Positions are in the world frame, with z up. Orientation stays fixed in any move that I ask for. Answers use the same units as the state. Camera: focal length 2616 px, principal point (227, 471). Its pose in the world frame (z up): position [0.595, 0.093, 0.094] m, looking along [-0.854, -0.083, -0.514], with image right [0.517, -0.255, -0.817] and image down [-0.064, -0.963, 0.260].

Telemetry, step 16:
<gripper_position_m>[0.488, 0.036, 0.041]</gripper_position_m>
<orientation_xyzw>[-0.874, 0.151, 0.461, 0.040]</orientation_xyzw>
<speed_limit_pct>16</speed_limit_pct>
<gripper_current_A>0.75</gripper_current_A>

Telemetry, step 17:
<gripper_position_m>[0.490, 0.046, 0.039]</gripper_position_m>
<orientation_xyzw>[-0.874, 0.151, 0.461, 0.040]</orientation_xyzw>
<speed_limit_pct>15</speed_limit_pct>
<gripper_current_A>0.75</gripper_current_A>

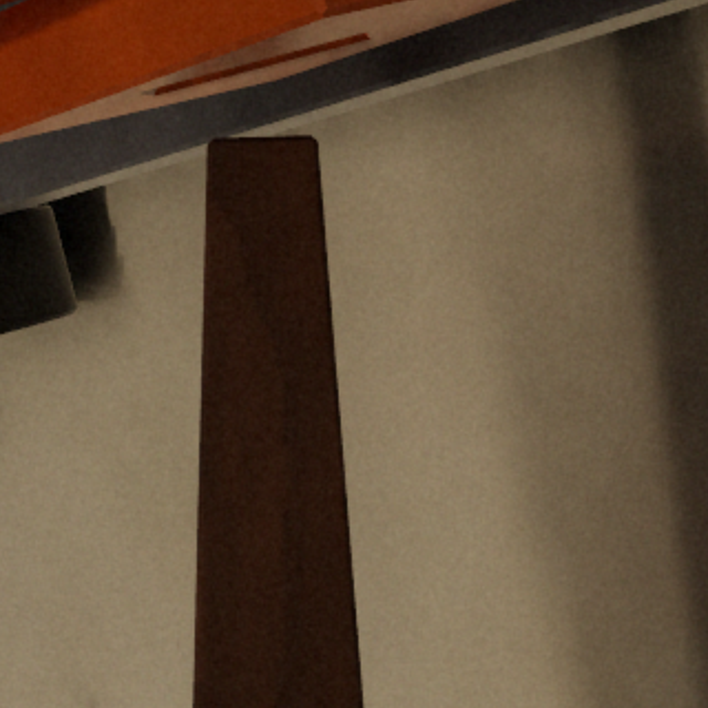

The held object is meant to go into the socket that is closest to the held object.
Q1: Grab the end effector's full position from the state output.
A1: [0.490, 0.046, 0.039]

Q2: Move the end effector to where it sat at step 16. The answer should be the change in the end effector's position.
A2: [-0.002, -0.010, 0.002]
